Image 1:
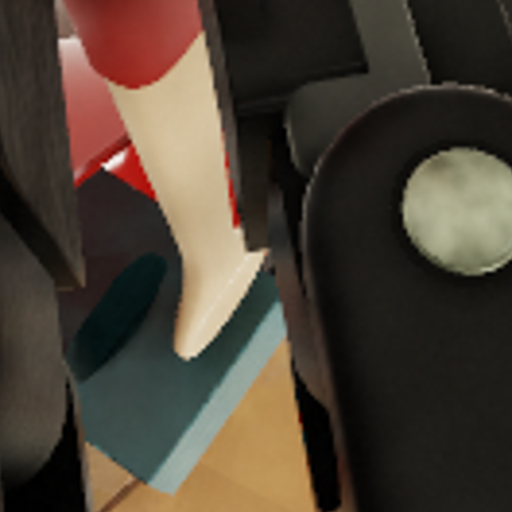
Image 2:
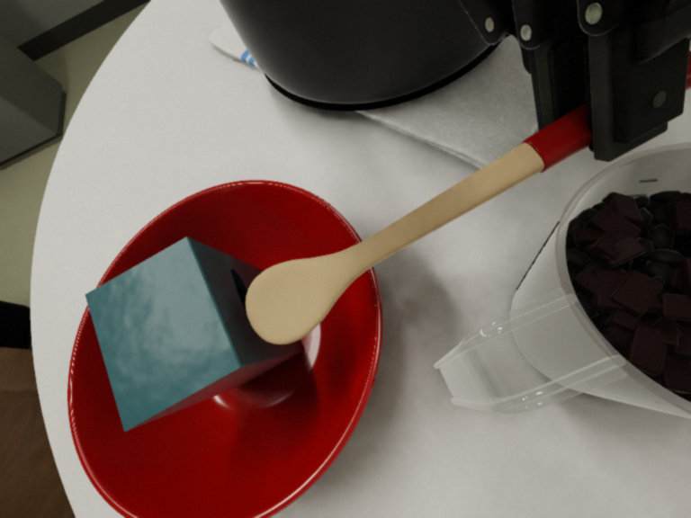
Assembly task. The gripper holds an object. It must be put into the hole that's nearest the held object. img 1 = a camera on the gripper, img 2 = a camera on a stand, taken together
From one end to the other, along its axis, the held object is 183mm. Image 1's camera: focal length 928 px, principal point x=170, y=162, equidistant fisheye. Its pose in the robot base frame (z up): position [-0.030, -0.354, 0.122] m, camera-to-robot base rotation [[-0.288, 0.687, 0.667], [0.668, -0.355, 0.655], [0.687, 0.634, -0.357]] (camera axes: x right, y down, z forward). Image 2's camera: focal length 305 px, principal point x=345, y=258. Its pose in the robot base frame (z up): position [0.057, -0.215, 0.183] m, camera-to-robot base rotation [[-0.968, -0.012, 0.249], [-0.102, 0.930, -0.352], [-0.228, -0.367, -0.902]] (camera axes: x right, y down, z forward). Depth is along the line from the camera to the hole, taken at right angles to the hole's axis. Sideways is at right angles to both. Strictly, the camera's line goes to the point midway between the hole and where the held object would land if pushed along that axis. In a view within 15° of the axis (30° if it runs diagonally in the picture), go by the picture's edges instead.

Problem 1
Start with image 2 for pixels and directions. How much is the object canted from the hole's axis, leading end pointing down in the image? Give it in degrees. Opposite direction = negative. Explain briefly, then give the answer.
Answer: Leading end at x=251, y=321
50 mm back along its center line: x=366, y=254
If it were straight, that would be at x=368, y=256
The difference has a component of 2.7 px up in the image
At about 2.7 px/mm, that's 2.7 / 2.7 = 1.0 mm
Its rear end leans asin(1.0 / 50) = 1° that way, so its leading end points down in the image
Answer: 1
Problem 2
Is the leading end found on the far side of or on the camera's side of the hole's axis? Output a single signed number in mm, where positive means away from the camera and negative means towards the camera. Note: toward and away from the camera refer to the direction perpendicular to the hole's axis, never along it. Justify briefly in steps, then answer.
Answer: Image 2: leading end at x=251, y=321, hole at x=247, y=301
Image 1: leading end at x=225, y=310, hole at x=116, y=317
Let g be the gap along the axis, d the offset away from image 2's camera, and s the offset downward in image 2
s ≈ 8.0 mm
In image 2 it looks -2.3 mm out along the axis: 0.94 g + 0.35 d - 0.01 s = -2.3
In image 1 it looks -12.6 mm out along the axis: 0.29 g + 0.8 d + 0.53 s = -12.6
Solving: g = 6.3 mm, d = -23.3 mm
Answer: -23.3
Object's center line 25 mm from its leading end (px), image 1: x=217, y=281
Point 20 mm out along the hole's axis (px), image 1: x=99, y=294
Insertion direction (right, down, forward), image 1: [0.12, 0.39, 0.91]
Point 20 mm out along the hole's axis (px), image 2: x=285, y=280
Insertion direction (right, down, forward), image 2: [-0.87, 0.49, 0.02]
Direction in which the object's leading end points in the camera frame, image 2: [-0.86, 0.51, 0.03]
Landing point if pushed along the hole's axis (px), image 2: x=236, y=330
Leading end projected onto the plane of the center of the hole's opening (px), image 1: x=227, y=317
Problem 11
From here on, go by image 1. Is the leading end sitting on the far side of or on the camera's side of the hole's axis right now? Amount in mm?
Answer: 11.2 mm to the camera's side
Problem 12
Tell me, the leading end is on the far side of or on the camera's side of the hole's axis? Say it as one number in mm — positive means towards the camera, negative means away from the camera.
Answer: 11.2
